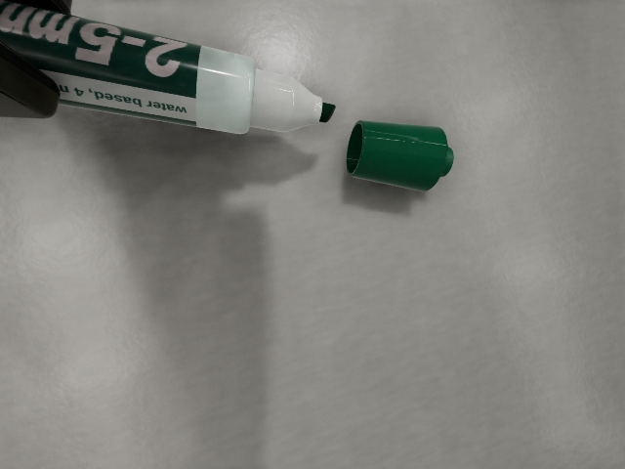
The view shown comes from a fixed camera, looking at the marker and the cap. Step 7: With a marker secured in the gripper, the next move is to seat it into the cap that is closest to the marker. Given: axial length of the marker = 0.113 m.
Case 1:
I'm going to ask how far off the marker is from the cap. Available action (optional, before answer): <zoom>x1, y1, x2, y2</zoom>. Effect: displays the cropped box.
<zoom>220, 10, 440, 230</zoom>
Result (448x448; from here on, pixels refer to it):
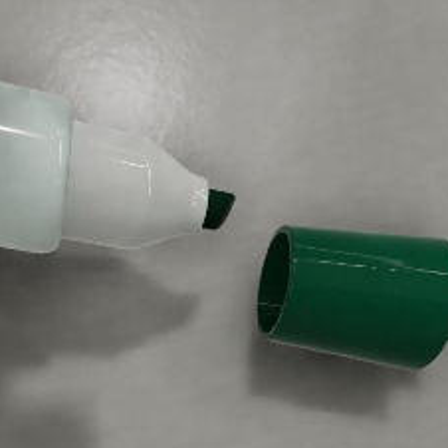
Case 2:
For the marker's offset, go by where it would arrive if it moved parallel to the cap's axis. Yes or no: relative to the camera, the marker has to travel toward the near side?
No
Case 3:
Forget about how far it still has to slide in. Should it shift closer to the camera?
No
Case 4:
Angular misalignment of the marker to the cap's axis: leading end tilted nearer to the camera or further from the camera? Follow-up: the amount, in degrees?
Further, 5°
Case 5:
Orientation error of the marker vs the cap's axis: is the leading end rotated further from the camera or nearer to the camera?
Further
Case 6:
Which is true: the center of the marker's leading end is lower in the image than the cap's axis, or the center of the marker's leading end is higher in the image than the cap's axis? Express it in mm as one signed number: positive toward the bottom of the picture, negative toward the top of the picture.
-8
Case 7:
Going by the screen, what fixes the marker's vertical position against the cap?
Bring it lower
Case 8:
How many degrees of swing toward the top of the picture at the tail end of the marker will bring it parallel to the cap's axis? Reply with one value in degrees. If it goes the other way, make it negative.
-1
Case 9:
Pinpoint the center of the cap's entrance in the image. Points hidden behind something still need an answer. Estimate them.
(273, 283)
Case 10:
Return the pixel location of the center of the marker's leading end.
(234, 209)
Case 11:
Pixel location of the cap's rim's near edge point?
(287, 288)
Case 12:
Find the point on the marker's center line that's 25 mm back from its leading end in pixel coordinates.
(35, 169)
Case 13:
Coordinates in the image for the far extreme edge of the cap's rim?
(261, 279)
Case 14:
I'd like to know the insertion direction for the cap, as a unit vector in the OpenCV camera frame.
[0.98, 0.09, 0.19]
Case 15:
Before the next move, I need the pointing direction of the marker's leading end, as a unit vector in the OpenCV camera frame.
[0.96, 0.09, 0.27]
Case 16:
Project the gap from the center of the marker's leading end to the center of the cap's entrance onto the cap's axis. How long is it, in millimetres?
8 mm
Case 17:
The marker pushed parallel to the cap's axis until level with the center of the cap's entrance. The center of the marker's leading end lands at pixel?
(290, 218)
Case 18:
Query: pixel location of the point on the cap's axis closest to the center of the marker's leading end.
(220, 275)
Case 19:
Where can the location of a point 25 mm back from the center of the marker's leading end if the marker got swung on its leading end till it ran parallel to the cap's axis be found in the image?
(35, 176)
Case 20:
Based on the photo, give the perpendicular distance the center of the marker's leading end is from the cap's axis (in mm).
9 mm
